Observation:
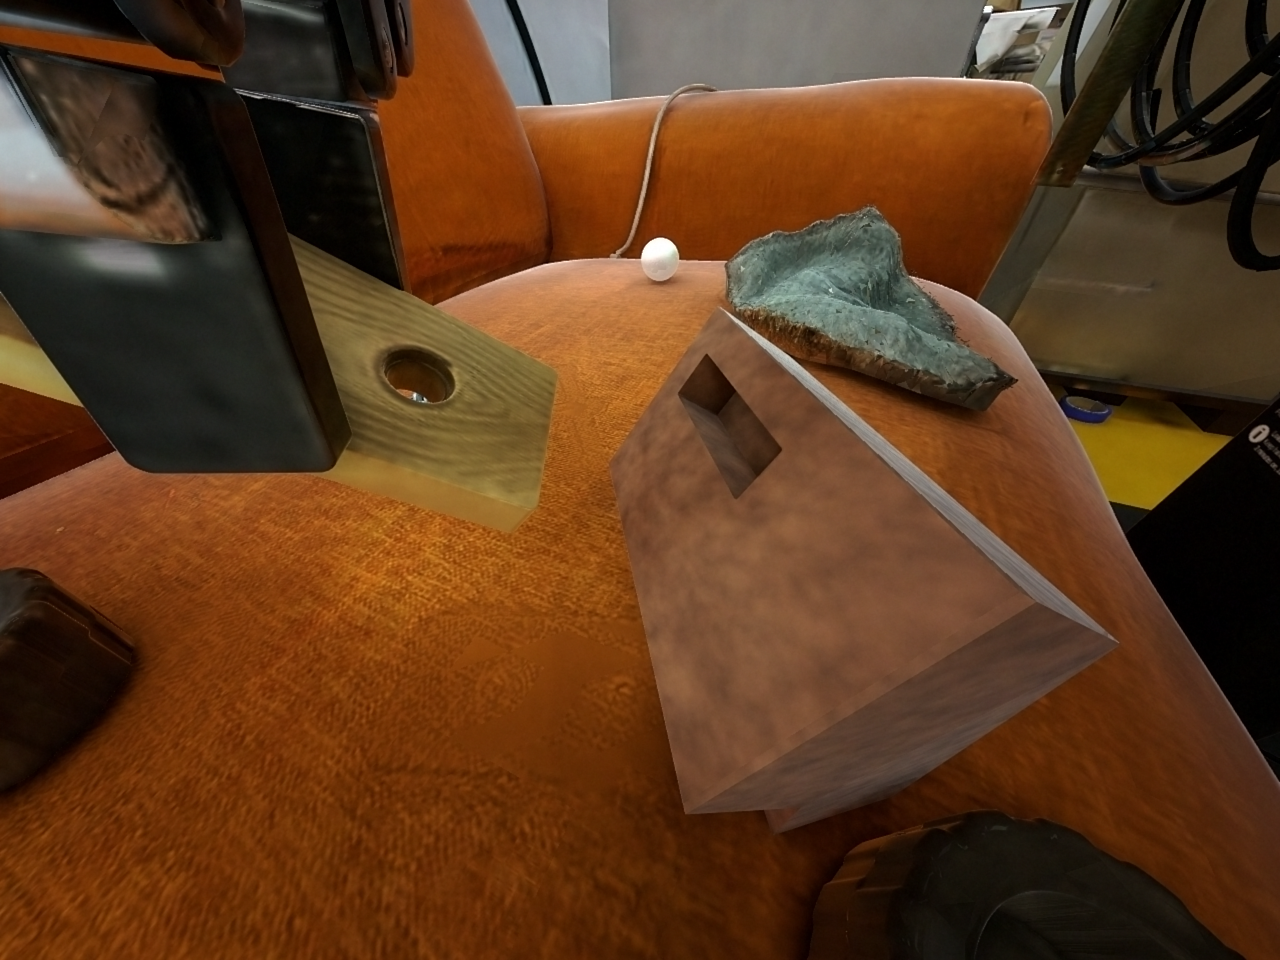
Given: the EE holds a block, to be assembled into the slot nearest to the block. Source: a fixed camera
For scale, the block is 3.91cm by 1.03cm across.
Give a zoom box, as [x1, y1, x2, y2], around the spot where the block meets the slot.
[330, 180, 930, 780]
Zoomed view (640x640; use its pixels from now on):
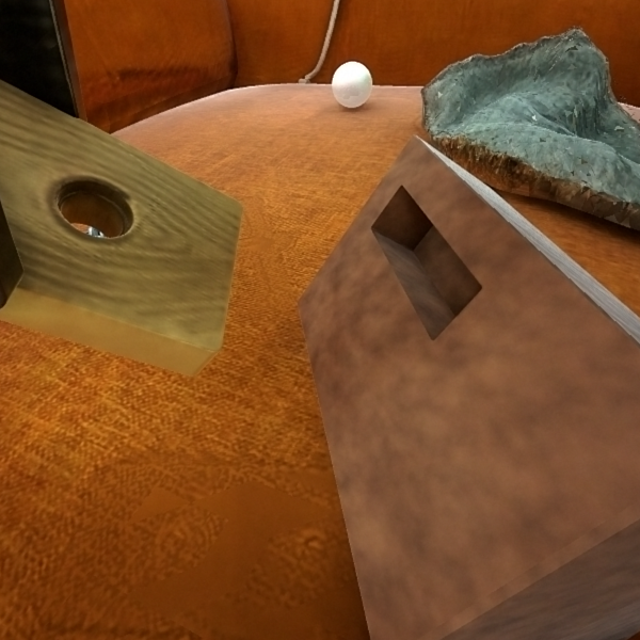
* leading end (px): (223, 283)
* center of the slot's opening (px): (414, 251)
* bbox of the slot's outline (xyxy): [370, 184, 483, 342]
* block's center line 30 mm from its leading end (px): (58, 214)
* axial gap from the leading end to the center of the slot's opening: 28.1 mm
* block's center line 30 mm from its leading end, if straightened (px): (57, 218)
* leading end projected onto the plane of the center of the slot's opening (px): (337, 327)

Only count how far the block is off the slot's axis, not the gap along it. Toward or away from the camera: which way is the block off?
Away from the camera

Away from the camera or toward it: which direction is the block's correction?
Toward the camera.

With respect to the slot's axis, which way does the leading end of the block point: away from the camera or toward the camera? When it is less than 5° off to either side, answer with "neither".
neither

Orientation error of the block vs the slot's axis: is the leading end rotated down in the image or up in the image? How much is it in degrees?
down, 1°

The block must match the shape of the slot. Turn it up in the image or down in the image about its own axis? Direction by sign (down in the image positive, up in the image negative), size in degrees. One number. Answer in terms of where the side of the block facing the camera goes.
-17
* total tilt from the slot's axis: 1°
